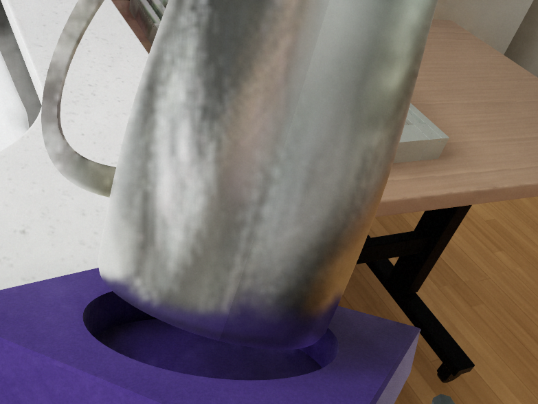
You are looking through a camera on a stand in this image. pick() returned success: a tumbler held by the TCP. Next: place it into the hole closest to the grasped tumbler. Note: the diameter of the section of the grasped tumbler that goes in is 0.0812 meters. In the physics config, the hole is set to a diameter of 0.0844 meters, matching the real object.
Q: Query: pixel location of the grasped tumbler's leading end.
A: (211, 297)
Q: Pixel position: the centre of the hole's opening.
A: (212, 321)
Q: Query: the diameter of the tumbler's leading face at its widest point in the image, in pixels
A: 231 px
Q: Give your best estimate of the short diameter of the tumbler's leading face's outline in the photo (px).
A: 72 px
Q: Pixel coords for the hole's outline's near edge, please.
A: (205, 377)
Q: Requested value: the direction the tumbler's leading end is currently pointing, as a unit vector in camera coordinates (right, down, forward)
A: [-0.30, 0.93, 0.24]
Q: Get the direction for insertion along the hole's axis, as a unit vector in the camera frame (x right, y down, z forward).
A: [-0.14, 0.96, 0.23]
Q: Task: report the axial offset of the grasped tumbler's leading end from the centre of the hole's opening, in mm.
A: 6.5 mm
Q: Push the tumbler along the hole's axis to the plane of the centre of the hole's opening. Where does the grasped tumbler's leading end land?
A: (209, 315)
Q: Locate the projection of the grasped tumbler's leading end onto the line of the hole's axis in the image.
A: (215, 303)
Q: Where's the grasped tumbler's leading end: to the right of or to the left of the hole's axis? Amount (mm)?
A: Left, 1.6 mm
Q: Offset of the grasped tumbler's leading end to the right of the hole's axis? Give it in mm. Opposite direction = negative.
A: -1.6
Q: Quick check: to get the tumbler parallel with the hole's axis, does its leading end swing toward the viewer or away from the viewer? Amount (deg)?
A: 0°
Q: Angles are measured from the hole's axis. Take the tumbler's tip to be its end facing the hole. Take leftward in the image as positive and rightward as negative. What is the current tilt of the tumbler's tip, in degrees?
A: 9°
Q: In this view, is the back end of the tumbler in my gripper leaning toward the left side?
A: No
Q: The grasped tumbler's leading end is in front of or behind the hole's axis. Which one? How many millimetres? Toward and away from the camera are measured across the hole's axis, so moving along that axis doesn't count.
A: Behind, 5.8 mm
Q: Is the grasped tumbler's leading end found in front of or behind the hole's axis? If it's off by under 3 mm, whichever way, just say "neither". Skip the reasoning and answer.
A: Behind
